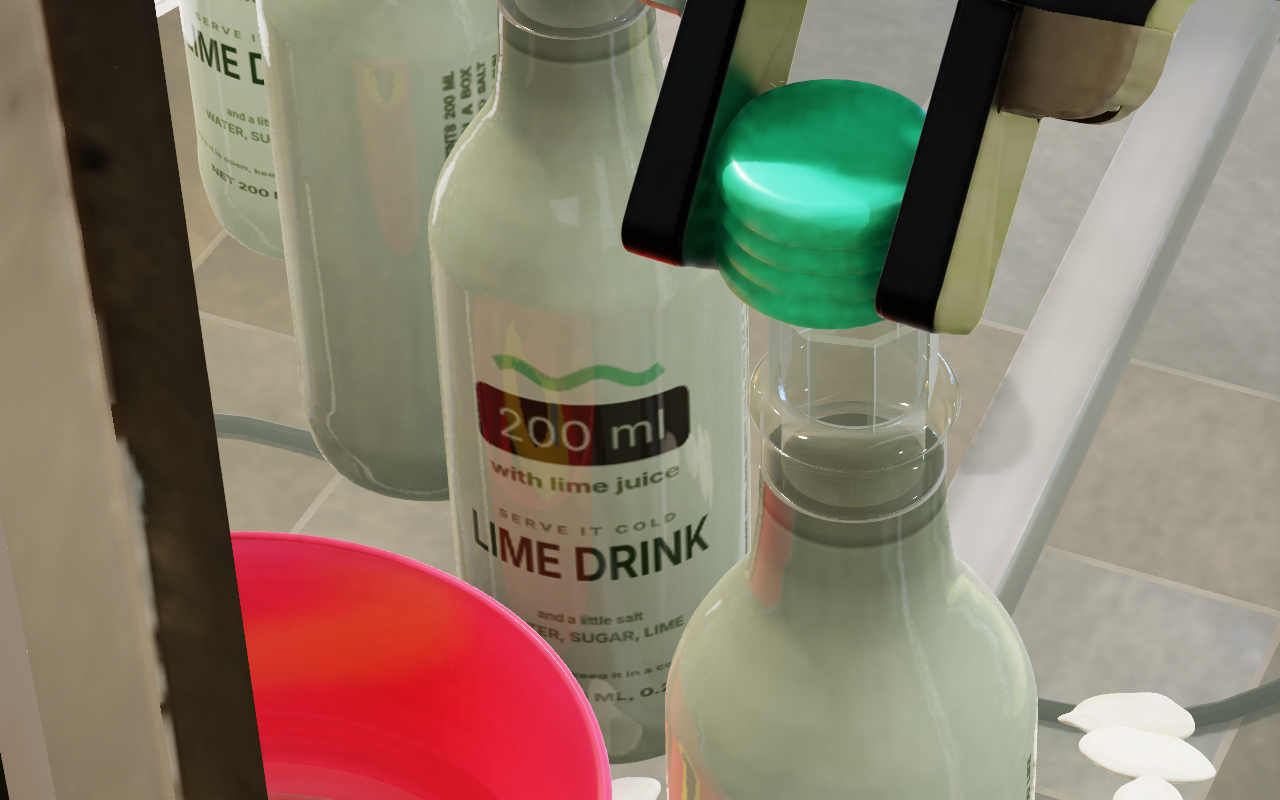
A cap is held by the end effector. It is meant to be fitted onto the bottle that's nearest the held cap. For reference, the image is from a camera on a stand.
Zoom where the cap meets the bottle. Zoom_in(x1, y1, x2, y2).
zoom_in(530, 70, 1030, 570)
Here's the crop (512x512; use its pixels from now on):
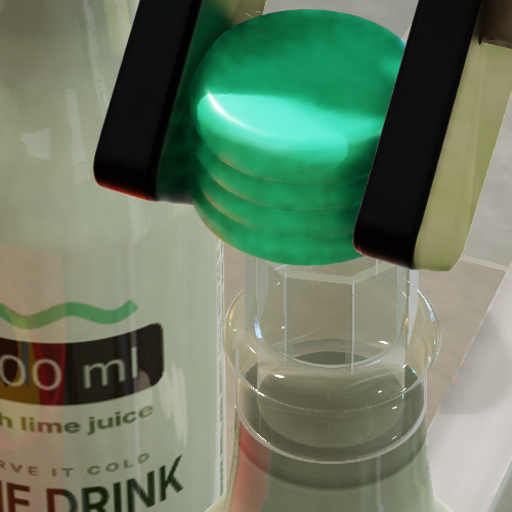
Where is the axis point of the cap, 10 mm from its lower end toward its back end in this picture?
[308, 123]
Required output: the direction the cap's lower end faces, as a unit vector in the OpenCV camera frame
[0.02, 0.74, 0.67]
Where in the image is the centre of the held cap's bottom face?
[307, 194]
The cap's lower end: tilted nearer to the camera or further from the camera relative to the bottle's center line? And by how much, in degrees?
further, 2.2°
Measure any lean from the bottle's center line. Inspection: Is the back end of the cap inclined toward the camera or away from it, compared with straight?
The back end is inclined 2.2° toward the camera.
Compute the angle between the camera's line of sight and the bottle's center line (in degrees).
51.8°
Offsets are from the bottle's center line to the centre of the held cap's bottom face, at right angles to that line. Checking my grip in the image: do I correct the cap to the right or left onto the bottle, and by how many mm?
Right, 3 mm
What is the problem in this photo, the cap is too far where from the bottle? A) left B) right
A
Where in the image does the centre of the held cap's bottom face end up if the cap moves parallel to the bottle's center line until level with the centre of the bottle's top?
[306, 285]
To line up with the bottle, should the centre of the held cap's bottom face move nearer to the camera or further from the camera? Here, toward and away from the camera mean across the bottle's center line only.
further
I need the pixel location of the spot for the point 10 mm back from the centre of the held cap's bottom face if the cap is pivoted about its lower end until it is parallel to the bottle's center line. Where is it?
[307, 121]
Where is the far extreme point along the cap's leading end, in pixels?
[307, 120]
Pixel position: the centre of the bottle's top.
[332, 229]
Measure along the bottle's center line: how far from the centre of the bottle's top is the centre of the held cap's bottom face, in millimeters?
13 mm
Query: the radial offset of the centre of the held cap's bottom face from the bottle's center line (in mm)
11 mm
